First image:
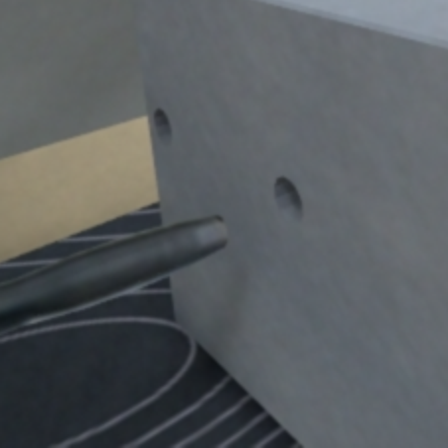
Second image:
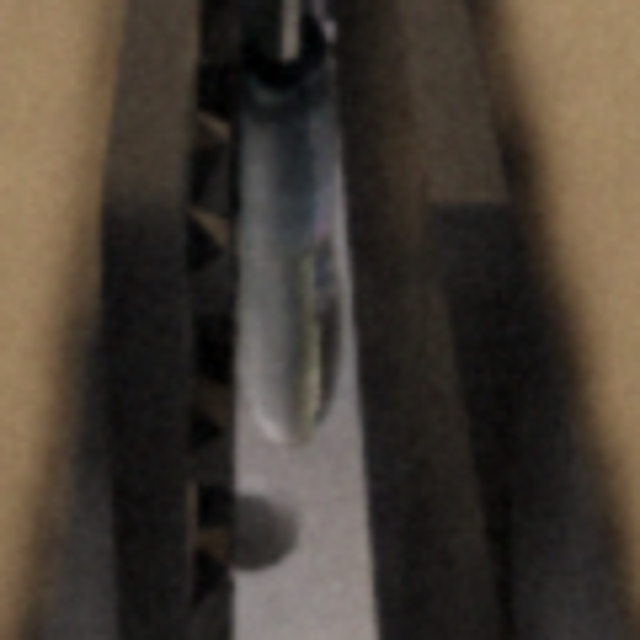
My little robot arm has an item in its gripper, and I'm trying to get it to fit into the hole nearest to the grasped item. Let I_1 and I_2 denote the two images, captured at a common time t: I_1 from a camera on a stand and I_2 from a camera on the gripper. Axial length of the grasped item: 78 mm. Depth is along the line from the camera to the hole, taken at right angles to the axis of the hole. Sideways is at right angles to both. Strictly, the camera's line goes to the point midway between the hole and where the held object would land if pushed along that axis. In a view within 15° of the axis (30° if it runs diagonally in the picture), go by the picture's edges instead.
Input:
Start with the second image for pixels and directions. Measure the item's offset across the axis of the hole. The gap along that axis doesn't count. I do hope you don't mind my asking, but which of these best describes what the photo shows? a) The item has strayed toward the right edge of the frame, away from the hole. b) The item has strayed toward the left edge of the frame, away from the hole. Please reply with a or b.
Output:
a
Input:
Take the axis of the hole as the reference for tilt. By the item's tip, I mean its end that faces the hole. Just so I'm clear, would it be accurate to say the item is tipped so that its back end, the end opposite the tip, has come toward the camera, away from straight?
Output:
Yes
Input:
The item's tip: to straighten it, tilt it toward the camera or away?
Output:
Toward, by 9°.
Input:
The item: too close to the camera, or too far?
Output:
Too far
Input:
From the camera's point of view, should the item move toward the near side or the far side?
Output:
Toward the near side.
